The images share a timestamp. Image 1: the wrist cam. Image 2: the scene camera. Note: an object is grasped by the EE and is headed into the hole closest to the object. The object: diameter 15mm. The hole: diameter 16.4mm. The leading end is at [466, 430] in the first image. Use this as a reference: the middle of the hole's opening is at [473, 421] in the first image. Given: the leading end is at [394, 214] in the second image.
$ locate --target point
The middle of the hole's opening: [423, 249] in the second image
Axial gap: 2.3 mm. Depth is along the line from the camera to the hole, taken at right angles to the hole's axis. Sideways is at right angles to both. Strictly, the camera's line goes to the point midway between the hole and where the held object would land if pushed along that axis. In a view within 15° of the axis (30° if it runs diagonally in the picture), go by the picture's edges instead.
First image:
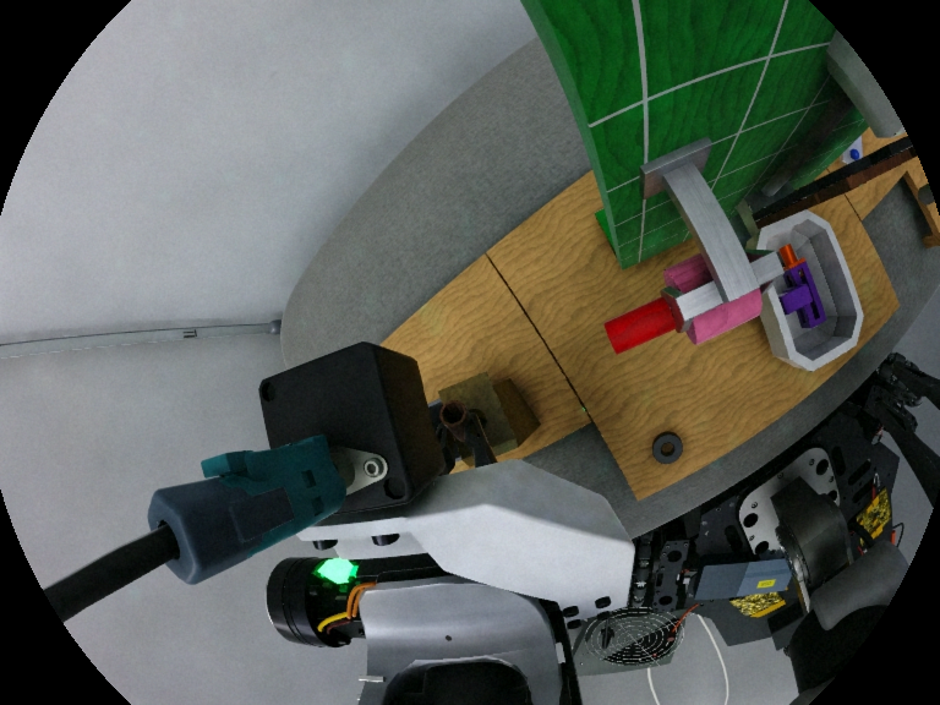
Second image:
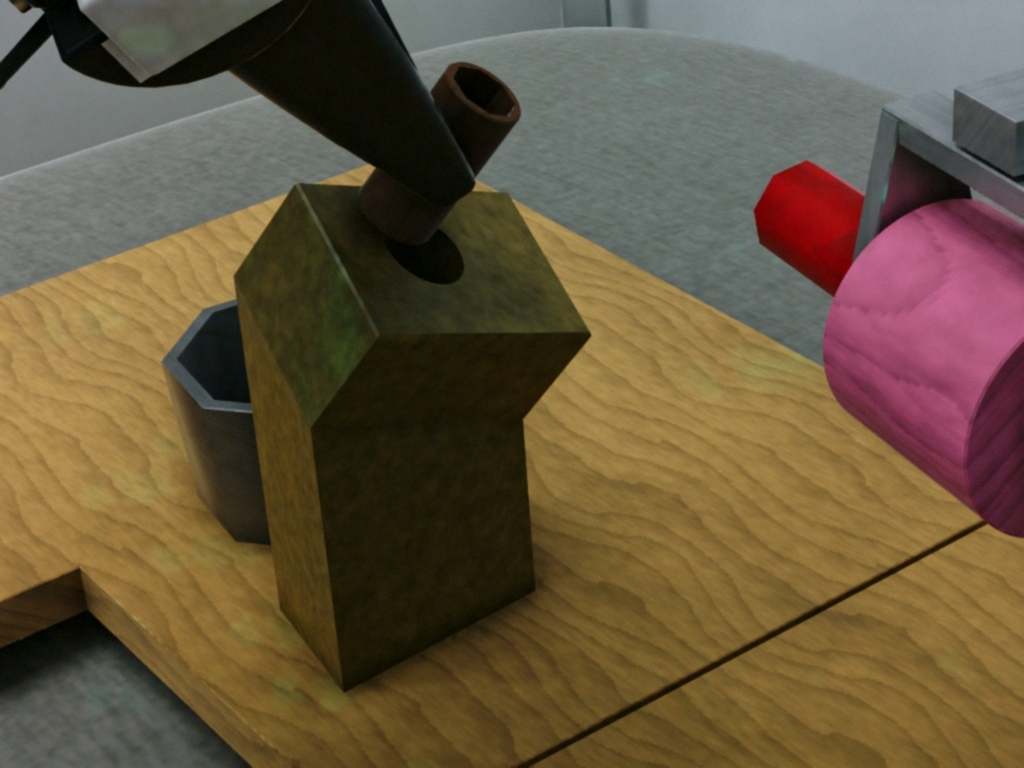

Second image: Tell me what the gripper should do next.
Tilt the object's rear end 4° to the near side, pivoting on its leading end. Move the object 8 mm right. Then slide it straight in.
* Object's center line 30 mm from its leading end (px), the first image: [452, 413]
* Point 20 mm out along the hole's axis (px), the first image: [467, 410]
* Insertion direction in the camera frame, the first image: [0.19, 0.49, 0.85]
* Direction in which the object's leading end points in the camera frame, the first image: [0.24, 0.52, 0.82]
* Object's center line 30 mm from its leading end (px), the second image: [484, 91]
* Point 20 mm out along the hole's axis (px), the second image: [480, 171]
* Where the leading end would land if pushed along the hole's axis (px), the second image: [387, 223]
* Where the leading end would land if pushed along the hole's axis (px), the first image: [467, 431]
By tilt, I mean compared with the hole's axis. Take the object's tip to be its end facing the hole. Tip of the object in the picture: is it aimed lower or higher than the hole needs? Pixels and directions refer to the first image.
lower
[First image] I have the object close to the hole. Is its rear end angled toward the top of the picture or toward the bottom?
Top
